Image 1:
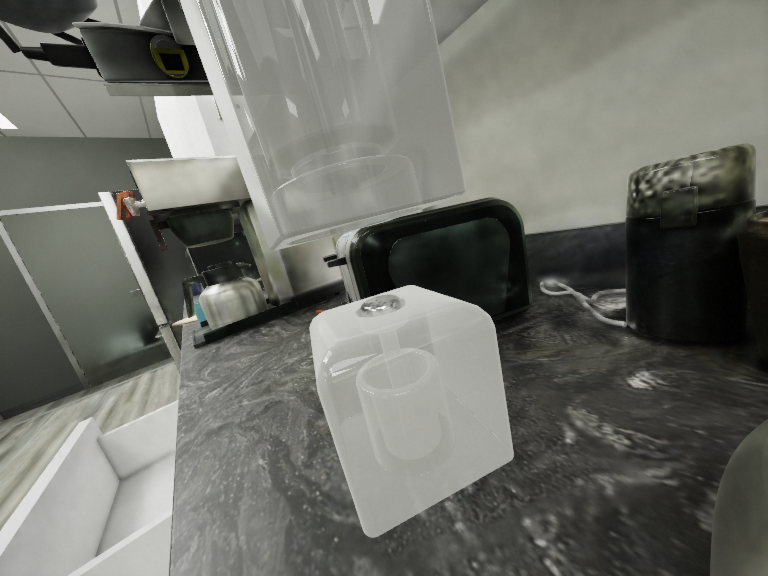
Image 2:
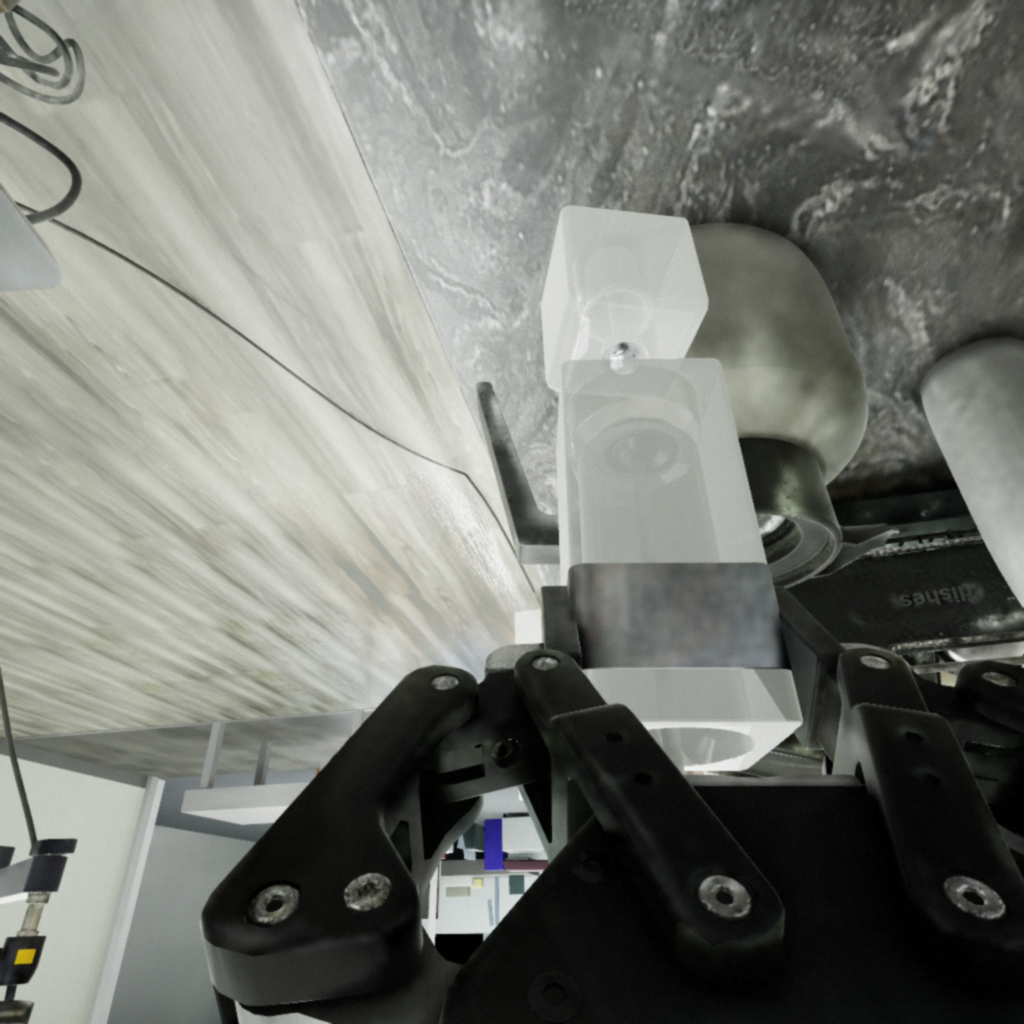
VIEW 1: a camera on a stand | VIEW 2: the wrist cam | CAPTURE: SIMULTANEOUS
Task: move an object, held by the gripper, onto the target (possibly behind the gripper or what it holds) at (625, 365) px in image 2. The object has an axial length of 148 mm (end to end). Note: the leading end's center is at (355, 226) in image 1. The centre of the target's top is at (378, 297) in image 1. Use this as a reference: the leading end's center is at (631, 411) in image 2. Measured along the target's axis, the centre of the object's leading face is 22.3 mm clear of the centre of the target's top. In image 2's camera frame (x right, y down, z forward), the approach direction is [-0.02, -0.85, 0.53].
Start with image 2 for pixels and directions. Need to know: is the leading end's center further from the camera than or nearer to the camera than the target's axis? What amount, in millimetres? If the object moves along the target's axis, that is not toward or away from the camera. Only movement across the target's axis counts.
2.4 mm nearer
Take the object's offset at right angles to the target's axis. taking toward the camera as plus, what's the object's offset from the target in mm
+2.4 mm
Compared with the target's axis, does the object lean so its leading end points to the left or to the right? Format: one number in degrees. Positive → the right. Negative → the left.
1.2
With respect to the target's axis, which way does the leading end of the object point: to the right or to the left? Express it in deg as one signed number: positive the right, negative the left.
1.2
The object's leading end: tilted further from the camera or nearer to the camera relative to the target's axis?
Further
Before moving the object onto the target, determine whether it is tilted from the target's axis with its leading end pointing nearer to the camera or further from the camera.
Further
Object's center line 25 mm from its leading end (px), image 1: (330, 136)
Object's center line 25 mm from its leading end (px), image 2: (638, 474)
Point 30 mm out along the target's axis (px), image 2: (635, 434)
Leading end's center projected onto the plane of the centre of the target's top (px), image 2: (623, 361)
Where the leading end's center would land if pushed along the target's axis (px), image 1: (373, 297)
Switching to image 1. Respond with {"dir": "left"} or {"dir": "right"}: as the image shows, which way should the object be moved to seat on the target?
{"dir": "right"}
